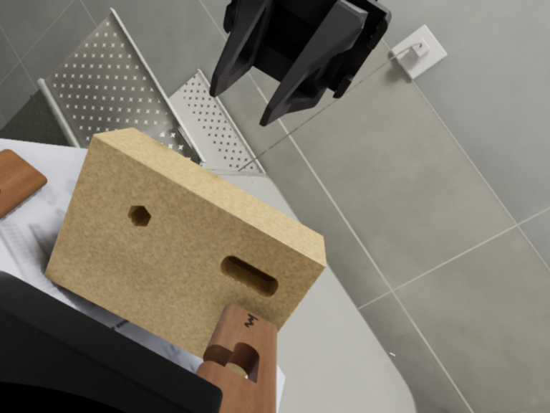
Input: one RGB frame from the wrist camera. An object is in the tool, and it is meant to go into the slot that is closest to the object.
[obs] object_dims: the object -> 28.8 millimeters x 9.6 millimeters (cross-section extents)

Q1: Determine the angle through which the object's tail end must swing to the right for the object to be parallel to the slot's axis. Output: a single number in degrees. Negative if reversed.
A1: -1
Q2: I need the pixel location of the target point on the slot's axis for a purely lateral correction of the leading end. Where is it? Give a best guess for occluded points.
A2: [244, 291]
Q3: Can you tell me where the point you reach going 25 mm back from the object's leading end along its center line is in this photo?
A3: [244, 349]
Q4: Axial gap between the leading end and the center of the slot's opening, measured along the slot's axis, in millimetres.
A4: 13.7 mm
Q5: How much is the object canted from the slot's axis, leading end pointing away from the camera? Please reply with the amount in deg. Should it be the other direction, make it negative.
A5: 15
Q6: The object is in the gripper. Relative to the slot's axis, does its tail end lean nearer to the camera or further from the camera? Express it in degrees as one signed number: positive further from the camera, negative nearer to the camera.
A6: -15
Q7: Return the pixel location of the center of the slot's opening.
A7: [249, 276]
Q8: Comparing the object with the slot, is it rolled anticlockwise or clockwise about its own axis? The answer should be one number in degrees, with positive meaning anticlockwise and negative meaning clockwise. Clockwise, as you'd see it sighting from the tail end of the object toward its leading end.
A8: 2
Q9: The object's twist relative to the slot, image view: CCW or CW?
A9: CCW
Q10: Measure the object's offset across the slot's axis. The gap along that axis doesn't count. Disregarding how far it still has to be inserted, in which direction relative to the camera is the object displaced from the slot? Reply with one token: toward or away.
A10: away
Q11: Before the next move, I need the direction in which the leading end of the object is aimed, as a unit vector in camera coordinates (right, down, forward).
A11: [0.01, -0.08, 1.00]
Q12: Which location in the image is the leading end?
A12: [249, 322]
